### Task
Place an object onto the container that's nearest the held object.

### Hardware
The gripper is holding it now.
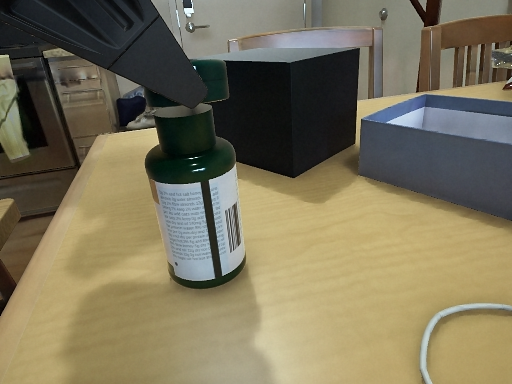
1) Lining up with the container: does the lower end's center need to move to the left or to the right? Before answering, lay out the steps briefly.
Lower end at [189, 102], container at [183, 109]
Gap along the axis ≈ 6.4 mm
Pushed straight on, it lands at [191, 115]
Its miss has a component of 7.3 px to the right
Scale that way ≈ 1.97 px/mm
Offset = 7.3 / 1.97 = 3.7 mm
=> Left
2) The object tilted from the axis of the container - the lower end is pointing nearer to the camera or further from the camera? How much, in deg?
Nearer, 8 degrees
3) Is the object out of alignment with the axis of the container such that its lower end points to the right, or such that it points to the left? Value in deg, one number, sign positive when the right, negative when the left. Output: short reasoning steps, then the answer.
Lower end at [189, 102]
10 mm back along its center line: [185, 81]
If it were straight, that would be at [186, 81]
The difference has a component of 0.1 px to the left
At about 2.12 px/mm, that's 0.1 / 2.12 = 0.0 mm
Its rear end leans asin(0.0 / 10) = 0° that way
=> 0
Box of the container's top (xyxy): [153, 103, 212, 117]
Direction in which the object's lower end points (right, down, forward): [0.10, 0.94, 0.32]
